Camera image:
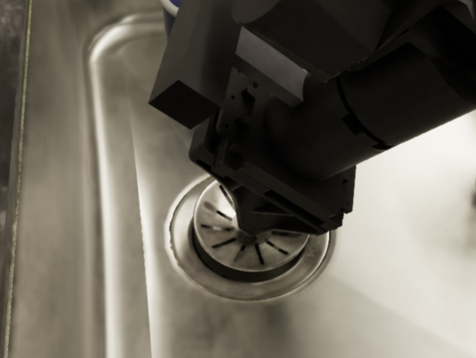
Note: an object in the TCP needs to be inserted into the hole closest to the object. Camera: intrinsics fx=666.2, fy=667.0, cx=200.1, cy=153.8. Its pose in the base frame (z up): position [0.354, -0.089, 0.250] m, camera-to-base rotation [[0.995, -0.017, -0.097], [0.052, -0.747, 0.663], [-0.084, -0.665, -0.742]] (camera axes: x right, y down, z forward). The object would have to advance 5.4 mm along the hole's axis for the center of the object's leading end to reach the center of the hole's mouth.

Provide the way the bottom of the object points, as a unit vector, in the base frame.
[-0.06, 0.08, -0.99]
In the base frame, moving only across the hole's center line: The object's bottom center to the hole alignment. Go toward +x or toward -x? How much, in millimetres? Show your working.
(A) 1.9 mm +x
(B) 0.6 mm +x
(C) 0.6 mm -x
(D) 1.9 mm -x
Move to the right ≈ -1.7 mm, along [1.00, 0.04, 0.00]
Move away from the viewer ≈ 4.4 mm, along [-0.04, 1.00, 0.00]
x: -1.7 × 1.0 + 4.4 × -0.04 = -1.9 mm
Final answer: D
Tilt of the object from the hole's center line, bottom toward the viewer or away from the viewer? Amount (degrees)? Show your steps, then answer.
Bottom at (251, 228)
10 mm back along its center line: (251, 221)
If it were straight, that would be at (250, 220)
The difference has a component of 1.0 px toward the viewer
At about 1.15 px/mm, that's 1.0 / 1.15 = 0.9 mm
Its upper end leans asin(0.9 / 10) = 5° that way, so its bottom points away from the viewer
Final answer: 5 degrees away
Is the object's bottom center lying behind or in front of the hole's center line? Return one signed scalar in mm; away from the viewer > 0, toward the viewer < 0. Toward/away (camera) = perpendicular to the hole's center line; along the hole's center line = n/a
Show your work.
Bottom at (251, 228), hole at (248, 228)
Gap along the axis ≈ 5.4 mm
Pushed straight in, it lands at (251, 232)
Its miss has a component of 5.0 px toward the viewer
Scale that way ≈ 1.13 px/mm
Offset = 5.0 / 1.13 = 4.4 mm
Final answer: -4.4
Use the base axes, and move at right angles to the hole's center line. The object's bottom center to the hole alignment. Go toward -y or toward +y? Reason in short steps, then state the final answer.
Move to the right ≈ -1.7 mm, along [1.00, 0.04, 0.00]
Move away from the viewer ≈ 4.4 mm, along [-0.04, 1.00, 0.00]
y: -1.7 × 0.04 + 4.4 × 1.0 = 4.3 mm
Final answer: +y
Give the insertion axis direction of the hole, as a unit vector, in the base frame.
[0.00, 0.00, -1.00]
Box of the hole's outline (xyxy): [167, 165, 333, 301]
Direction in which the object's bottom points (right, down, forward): [0.03, 0.60, 0.80]
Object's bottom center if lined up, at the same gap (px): (248, 223)
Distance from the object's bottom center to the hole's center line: 4.7 mm
